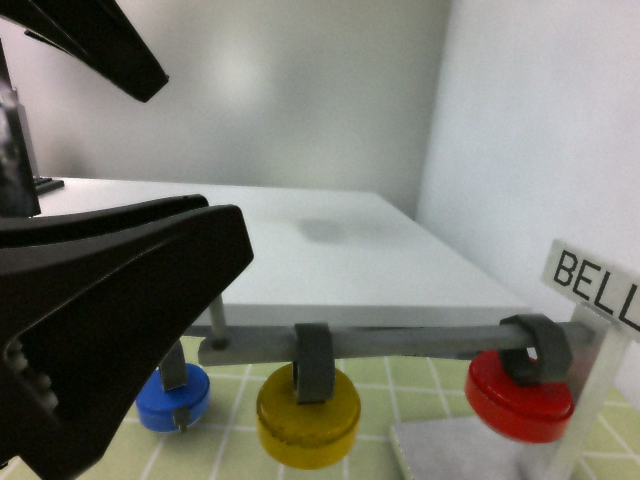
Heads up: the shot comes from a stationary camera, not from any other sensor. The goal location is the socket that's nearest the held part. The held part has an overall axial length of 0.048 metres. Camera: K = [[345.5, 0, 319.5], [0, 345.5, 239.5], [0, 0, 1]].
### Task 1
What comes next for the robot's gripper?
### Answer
Swing the held part's tail end 5 deg right, pivoting on its bottom. Move the held part 1 mm left. Then slide it straight in.
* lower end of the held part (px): [221, 339]
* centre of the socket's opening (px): [220, 344]
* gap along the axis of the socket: 2 mm
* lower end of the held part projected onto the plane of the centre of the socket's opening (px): [221, 343]
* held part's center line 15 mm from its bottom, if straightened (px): [219, 306]
